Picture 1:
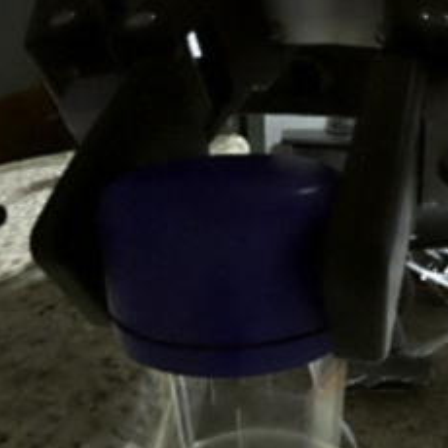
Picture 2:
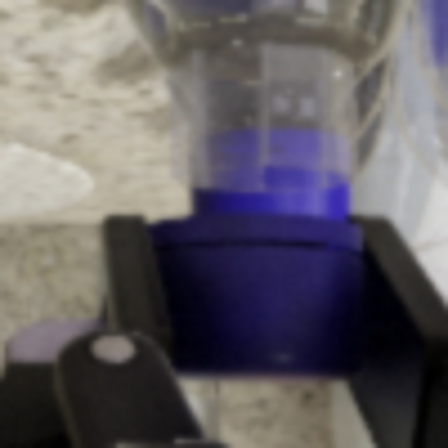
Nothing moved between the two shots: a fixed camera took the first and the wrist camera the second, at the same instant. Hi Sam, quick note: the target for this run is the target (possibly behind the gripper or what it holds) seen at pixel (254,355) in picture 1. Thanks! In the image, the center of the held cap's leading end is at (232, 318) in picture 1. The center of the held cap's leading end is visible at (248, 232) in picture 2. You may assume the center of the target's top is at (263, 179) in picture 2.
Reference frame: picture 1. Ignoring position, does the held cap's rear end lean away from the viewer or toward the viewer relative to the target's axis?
Away
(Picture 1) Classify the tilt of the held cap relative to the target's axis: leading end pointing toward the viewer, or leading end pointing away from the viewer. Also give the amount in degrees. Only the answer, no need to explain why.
Toward, 3°
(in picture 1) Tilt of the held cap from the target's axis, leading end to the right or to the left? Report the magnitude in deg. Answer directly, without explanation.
Left, 1°
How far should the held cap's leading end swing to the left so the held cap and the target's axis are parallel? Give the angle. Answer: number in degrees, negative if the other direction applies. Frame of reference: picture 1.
-1
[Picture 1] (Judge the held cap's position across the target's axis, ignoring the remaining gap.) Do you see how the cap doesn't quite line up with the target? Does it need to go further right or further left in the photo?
It needs to go further right.
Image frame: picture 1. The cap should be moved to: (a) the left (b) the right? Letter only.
b
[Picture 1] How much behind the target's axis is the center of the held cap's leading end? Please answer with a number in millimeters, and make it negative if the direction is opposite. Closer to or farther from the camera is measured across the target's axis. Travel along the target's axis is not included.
-2
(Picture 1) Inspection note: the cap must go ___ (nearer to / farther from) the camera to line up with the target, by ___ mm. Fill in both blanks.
Farther from, 2 mm
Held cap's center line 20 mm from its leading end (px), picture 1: (225, 167)
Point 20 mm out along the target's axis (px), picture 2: (266, 325)
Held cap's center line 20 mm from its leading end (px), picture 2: (252, 379)
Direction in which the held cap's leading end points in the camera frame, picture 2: [0.02, -0.96, 0.28]
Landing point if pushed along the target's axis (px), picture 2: (247, 181)
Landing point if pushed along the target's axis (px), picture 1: (236, 363)
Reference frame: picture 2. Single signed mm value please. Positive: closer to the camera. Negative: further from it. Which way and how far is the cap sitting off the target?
-2
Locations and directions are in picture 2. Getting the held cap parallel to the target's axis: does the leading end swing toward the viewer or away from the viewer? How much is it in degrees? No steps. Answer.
Toward, 3°
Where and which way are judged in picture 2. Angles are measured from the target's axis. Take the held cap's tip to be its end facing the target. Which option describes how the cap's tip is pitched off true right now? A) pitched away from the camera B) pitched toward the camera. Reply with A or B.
A
